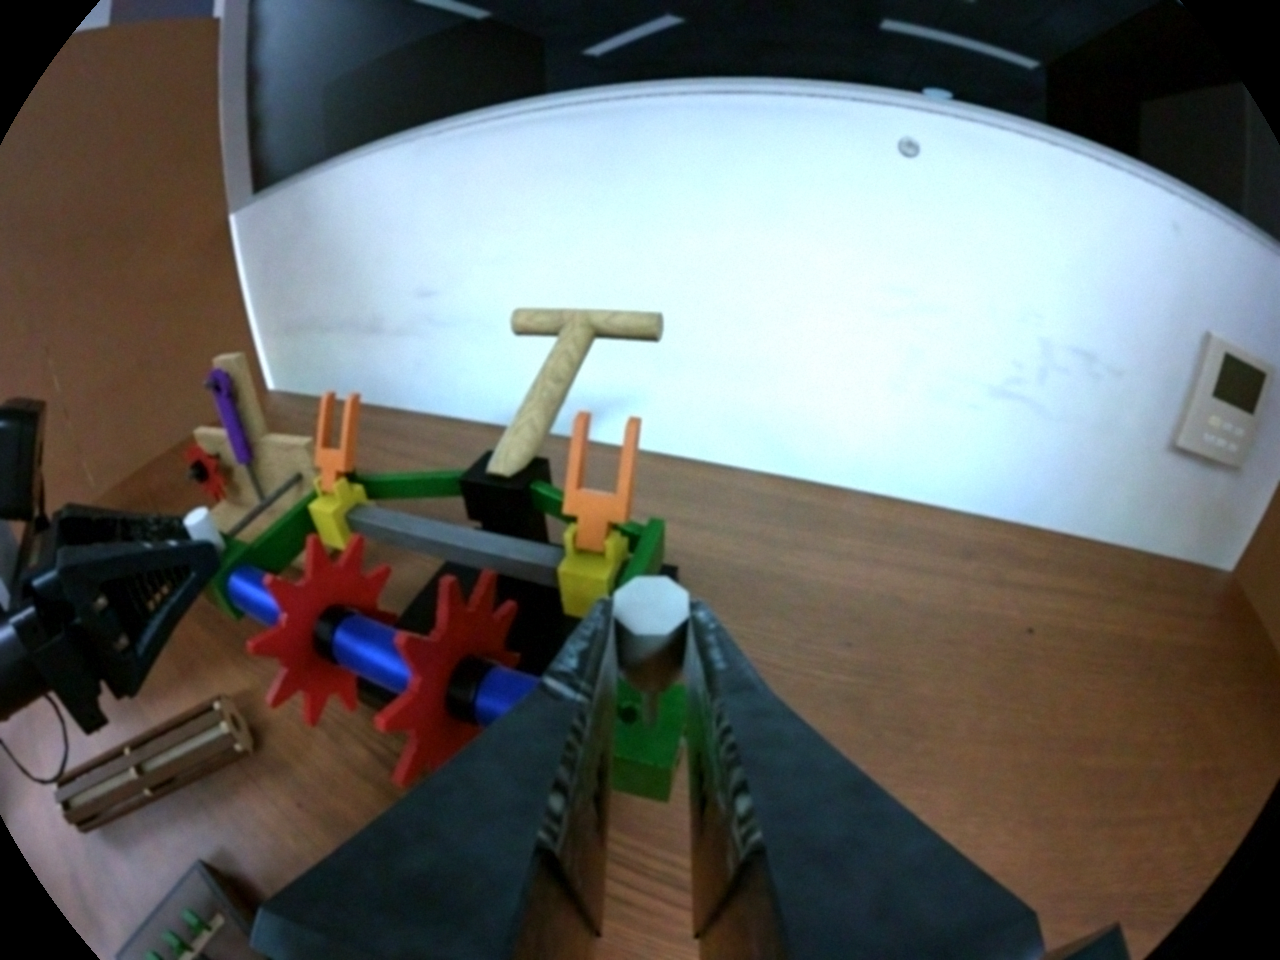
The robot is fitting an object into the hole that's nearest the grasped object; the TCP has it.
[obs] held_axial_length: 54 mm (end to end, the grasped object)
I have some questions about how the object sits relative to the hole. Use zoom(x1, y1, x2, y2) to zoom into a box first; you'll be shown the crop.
zoom(590, 670, 730, 810)
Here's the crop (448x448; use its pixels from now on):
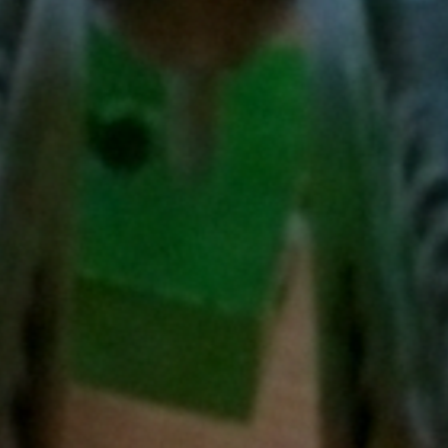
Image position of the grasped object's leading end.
x=193, y=178
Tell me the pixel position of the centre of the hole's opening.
x=123, y=138
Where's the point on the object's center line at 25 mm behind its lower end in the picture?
x=194, y=35
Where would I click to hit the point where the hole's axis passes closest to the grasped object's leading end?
x=122, y=118
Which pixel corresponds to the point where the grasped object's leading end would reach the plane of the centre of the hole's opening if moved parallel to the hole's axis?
x=193, y=197
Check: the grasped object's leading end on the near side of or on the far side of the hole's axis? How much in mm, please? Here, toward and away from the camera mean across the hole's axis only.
Near side, 6 mm
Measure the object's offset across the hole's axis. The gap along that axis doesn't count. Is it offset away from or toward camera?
Toward
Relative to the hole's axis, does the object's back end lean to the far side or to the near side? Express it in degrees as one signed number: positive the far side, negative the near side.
-5
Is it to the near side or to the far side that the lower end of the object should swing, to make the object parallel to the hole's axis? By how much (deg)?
Near side, 5°
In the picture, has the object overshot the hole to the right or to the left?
It has overshot to the right.
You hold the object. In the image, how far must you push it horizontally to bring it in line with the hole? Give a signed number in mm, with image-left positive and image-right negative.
+6 mm
